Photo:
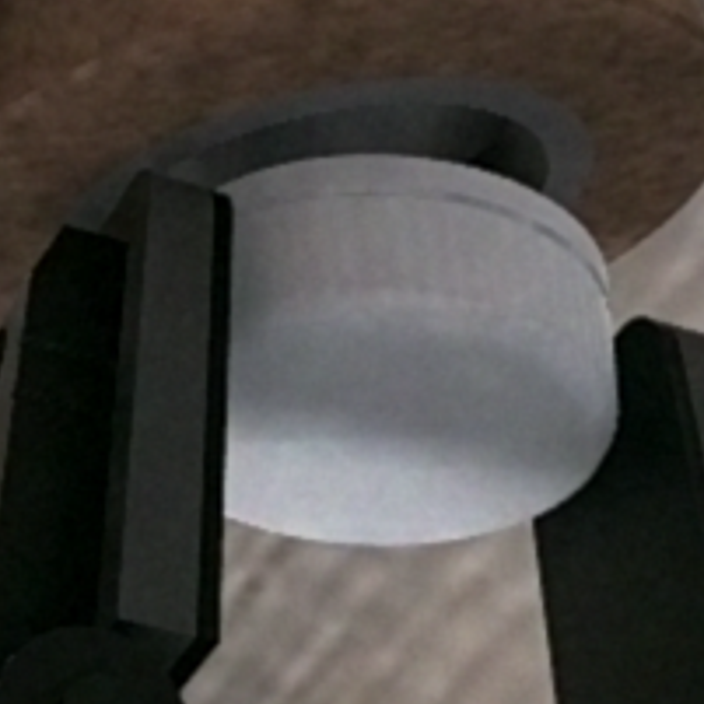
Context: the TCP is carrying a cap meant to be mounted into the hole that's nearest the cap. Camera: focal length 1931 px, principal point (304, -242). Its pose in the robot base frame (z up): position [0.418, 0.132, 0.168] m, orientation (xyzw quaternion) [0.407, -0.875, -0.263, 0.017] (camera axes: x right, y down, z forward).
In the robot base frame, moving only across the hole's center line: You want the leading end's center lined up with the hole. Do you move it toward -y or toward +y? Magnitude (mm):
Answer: 2.8 mm +y
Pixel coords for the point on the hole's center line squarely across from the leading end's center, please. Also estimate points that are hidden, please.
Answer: (339, 295)
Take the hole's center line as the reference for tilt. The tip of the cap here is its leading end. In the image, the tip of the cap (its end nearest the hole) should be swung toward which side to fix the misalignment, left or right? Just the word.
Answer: left
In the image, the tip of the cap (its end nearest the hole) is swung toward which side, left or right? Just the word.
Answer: right
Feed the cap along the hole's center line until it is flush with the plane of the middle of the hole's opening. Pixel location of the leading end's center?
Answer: (355, 208)
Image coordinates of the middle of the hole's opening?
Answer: (322, 220)
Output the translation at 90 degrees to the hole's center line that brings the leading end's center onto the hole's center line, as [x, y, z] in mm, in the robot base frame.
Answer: [0.9, 2.8, 0.6]
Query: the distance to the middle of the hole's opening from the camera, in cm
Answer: 16.9 cm
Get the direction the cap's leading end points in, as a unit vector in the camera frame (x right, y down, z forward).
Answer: [0.03, -0.68, 0.73]
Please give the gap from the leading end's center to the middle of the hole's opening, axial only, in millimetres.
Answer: 6.8
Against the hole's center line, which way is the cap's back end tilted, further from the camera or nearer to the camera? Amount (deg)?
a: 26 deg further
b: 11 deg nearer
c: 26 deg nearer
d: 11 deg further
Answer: b
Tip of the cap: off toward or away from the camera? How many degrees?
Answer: Away, 11°
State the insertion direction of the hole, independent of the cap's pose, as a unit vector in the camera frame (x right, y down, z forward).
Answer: [-0.20, -0.78, 0.60]
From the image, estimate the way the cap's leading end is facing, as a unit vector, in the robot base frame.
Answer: [0.28, -0.06, -0.96]
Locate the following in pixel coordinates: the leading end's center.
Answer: (372, 284)
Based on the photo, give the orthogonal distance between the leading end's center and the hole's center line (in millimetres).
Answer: 3.0
